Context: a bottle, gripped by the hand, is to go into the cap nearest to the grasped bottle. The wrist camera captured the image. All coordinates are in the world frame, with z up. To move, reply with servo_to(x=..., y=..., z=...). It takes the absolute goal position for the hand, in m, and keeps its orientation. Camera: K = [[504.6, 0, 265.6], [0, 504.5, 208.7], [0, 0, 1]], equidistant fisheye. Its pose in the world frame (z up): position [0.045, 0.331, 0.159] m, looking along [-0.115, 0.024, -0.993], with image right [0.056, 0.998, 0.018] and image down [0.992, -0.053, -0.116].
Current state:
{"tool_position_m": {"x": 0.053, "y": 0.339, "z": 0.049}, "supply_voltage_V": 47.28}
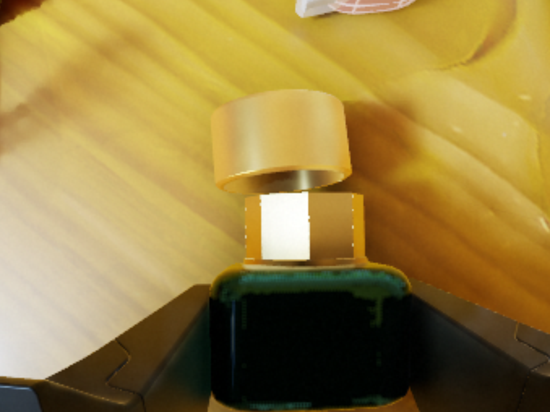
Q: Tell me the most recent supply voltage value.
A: 47.28 V
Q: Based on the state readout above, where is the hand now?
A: {"x": 0.053, "y": 0.339, "z": 0.049}
